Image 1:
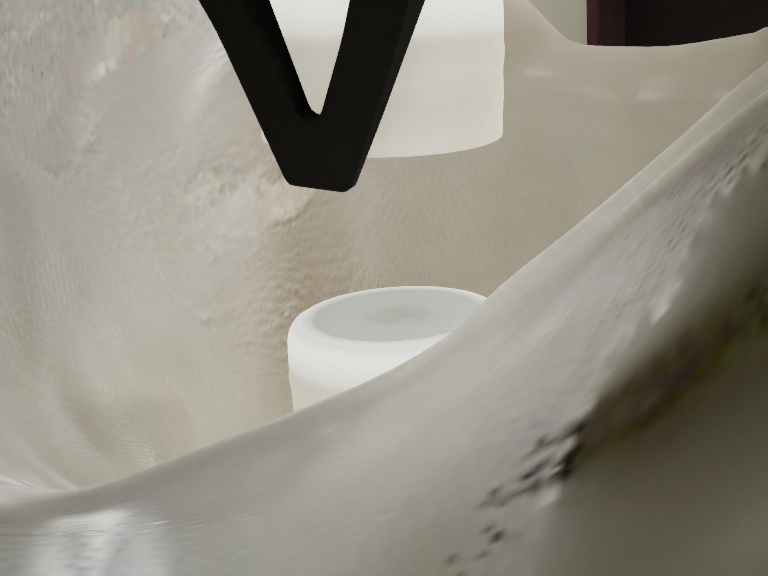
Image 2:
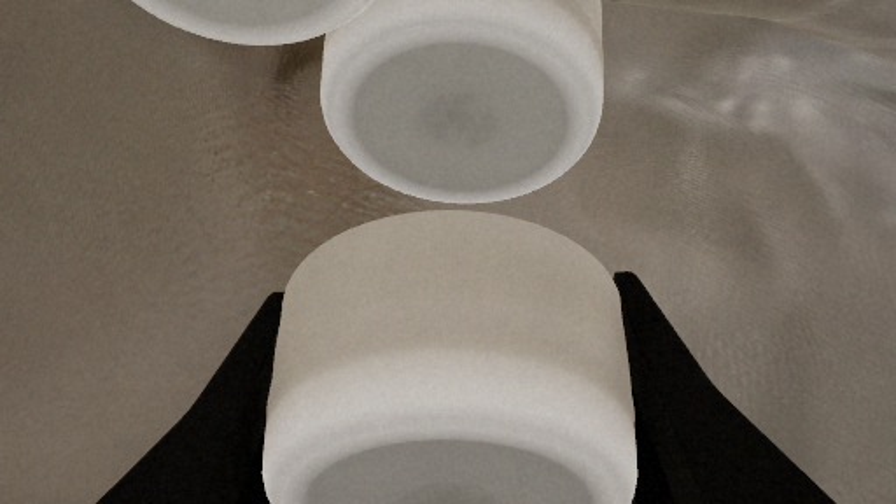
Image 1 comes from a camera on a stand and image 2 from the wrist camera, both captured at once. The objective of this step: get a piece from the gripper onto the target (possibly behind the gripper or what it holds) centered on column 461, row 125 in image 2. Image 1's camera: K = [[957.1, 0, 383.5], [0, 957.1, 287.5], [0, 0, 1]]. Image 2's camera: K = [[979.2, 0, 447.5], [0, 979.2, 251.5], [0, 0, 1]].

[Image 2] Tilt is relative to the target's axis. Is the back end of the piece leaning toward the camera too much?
Yes
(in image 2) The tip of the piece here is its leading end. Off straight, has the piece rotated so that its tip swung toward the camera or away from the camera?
Away from the camera
